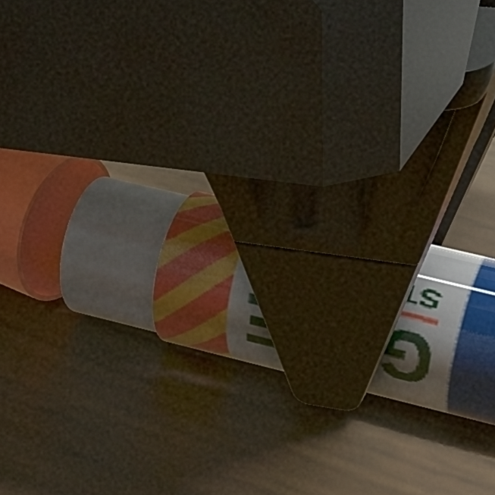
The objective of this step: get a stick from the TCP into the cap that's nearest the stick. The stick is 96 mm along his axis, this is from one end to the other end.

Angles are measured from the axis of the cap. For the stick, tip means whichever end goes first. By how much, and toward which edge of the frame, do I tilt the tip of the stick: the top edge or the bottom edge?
7° toward the top edge
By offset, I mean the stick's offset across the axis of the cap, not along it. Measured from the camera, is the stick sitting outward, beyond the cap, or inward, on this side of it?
Outward
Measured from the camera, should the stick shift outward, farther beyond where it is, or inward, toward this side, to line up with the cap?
Inward
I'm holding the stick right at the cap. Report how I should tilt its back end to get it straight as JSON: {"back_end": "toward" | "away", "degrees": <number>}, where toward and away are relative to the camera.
{"back_end": "toward", "degrees": 10}
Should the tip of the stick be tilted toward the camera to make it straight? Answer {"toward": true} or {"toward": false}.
{"toward": false}
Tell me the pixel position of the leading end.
[91, 244]
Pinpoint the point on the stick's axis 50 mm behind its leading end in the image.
[359, 308]
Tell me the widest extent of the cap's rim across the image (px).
143 px
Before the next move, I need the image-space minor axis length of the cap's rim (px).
79 px
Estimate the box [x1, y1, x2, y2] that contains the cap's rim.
[20, 160, 111, 296]
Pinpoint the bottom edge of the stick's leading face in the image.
[73, 311]
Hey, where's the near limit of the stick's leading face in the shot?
[65, 232]
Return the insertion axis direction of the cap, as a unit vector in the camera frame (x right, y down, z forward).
[-0.86, -0.33, 0.38]
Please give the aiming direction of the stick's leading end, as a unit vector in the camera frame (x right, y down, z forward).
[-0.95, -0.23, 0.22]
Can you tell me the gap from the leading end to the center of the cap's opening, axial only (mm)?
5 mm
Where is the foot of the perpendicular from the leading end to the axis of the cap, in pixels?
[89, 237]
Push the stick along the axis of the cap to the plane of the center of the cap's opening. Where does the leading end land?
[68, 235]
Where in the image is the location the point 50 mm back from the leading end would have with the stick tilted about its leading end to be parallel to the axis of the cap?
[335, 339]
